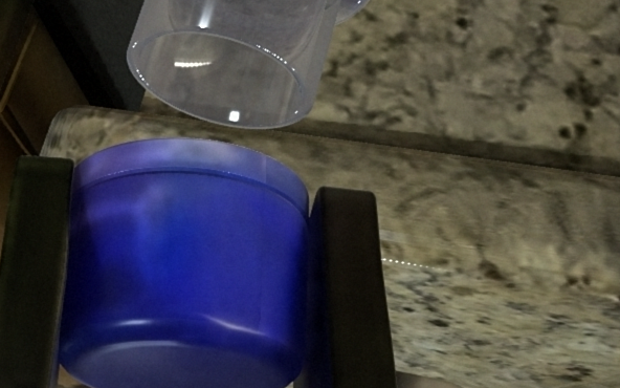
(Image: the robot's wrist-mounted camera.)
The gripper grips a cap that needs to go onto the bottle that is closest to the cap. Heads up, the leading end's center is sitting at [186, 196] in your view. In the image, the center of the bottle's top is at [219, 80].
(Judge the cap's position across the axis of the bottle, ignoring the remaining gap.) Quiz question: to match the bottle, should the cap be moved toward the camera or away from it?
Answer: Toward it

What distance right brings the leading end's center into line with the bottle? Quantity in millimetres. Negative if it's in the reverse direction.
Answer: -0.4

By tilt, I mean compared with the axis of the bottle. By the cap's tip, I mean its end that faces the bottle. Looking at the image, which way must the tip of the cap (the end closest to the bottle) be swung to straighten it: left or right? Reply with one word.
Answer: right

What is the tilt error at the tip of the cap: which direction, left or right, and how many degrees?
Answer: Left, 12°

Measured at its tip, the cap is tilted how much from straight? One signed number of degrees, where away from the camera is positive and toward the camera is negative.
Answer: +5°
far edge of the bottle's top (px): [206, 121]
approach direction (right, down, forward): [0.29, -0.88, 0.38]
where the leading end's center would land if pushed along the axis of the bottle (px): [219, 87]
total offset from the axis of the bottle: 1.8 mm
